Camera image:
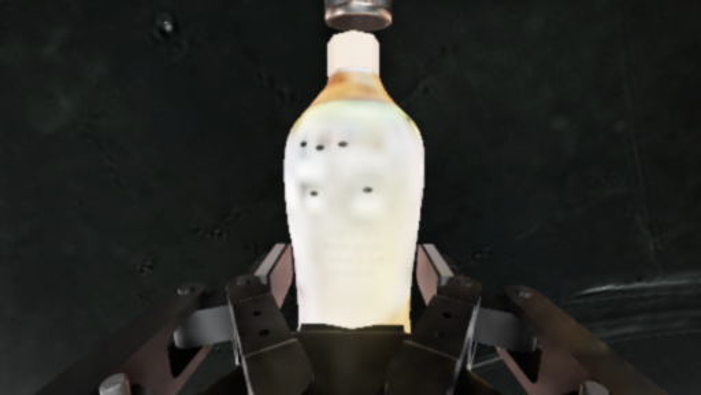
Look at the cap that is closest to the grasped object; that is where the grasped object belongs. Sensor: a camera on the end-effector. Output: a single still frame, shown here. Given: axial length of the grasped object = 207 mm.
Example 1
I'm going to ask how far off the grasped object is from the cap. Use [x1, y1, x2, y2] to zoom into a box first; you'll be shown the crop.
[250, 0, 530, 280]
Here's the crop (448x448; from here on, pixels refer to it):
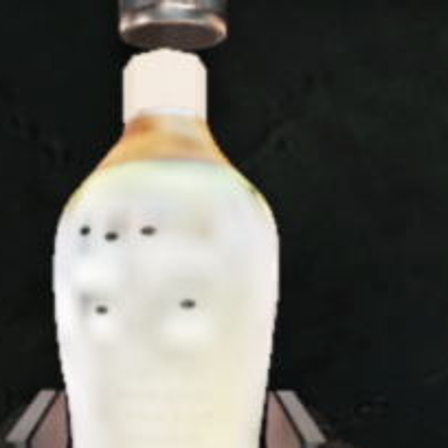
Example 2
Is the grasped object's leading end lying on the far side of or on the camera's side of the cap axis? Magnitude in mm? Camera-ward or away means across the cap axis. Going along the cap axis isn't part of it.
Hard to tell from this view: probably between 2.0 mm to the camera's side and 8.0 mm to the far side. I'd look again from closer, or from another side.
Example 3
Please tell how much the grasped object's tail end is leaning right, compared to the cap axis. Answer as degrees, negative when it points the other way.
1
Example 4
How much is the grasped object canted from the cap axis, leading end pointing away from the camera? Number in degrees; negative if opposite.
14
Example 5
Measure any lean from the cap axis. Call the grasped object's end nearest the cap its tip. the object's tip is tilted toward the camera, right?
no
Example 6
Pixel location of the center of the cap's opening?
(172, 36)
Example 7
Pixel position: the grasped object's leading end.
(164, 70)
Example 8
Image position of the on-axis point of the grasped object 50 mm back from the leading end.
(165, 235)
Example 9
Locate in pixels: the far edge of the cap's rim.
(172, 48)
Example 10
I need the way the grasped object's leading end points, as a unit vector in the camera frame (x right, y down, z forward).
[0.00, -1.00, -0.06]
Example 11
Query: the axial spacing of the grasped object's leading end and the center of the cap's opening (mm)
8.4 mm
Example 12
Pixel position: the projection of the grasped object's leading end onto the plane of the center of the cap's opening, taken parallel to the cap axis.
(165, 38)
